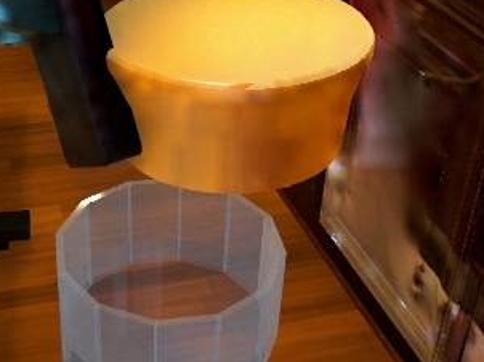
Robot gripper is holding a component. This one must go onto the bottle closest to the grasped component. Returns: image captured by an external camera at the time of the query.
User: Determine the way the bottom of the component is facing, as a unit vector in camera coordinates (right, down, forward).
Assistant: [0.02, 0.87, 0.49]
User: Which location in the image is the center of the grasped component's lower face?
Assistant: [228, 133]
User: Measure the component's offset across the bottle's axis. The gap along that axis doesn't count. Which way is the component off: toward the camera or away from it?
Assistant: Away from the camera, 28 mm.
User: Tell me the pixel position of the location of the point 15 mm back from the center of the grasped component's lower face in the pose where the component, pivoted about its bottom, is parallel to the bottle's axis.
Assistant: [232, 66]
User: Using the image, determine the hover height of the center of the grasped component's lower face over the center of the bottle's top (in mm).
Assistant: 6
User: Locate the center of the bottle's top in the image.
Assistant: [168, 241]
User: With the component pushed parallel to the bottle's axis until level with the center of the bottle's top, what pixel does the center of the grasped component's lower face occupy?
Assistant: [226, 159]
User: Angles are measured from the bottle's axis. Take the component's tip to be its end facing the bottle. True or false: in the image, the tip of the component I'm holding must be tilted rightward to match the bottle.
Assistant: False
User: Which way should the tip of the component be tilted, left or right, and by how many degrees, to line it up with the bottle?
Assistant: Left, 2 degrees
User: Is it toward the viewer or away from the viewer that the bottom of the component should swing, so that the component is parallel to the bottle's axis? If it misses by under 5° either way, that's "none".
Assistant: none
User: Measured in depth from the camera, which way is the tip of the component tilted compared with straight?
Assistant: Toward the camera
